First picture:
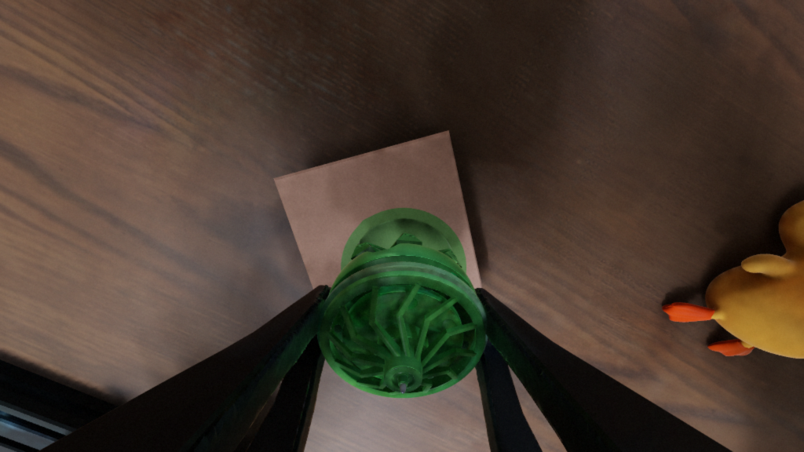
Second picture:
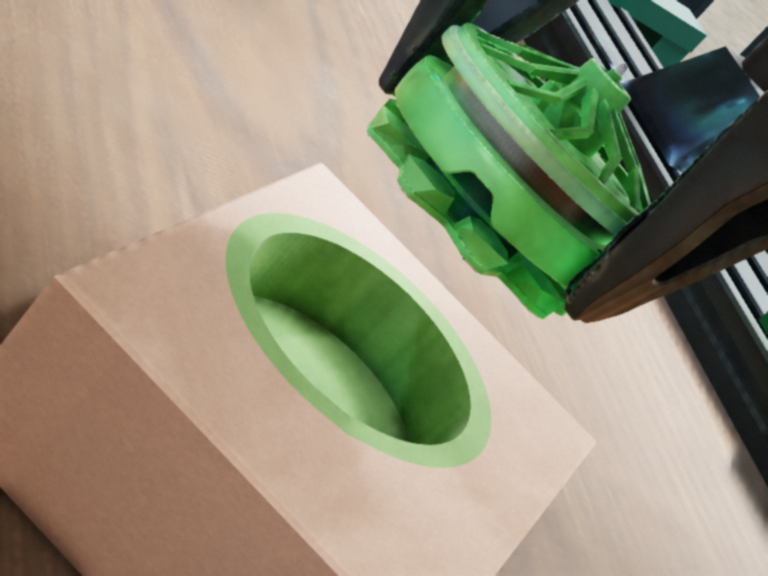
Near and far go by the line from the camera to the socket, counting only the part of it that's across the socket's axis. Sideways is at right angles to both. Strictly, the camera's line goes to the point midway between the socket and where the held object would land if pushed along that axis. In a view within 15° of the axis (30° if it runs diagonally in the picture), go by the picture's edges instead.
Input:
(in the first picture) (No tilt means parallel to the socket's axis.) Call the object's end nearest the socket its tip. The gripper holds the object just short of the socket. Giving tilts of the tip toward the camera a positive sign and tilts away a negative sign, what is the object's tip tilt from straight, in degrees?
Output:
+11.6°
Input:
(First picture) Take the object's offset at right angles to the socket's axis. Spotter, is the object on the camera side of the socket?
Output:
Yes
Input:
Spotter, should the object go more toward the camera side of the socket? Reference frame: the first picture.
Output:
No
